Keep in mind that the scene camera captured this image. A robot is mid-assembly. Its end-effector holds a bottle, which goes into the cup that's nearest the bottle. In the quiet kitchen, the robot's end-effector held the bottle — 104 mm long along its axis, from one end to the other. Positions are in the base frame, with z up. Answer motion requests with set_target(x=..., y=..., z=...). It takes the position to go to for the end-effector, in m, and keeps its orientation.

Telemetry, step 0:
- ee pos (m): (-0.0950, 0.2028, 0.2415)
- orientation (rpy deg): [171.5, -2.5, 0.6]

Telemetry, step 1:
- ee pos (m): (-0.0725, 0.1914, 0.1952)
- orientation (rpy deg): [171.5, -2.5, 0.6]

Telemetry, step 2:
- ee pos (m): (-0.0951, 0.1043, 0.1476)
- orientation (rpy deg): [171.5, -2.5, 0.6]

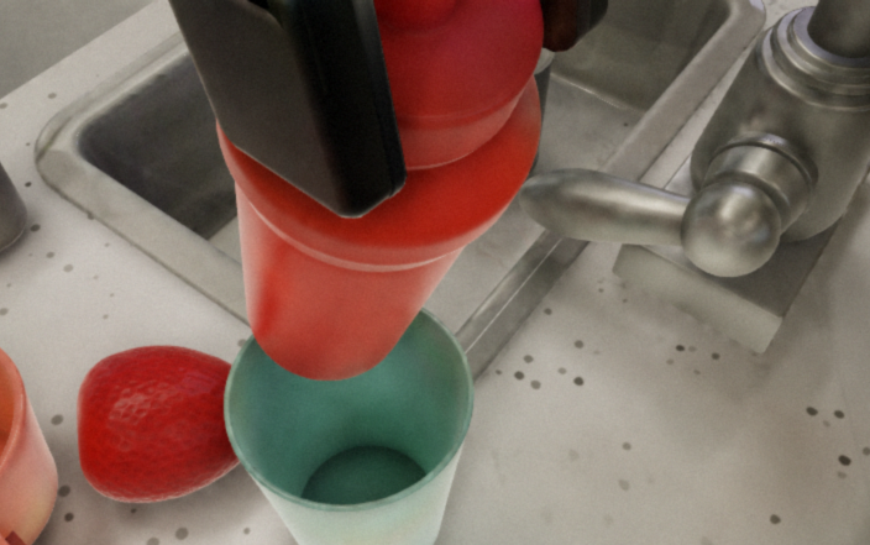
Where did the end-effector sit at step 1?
(-0.0725, 0.1914, 0.1952)

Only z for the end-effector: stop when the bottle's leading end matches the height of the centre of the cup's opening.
set_target(x=-0.0951, y=0.1043, z=0.1421)
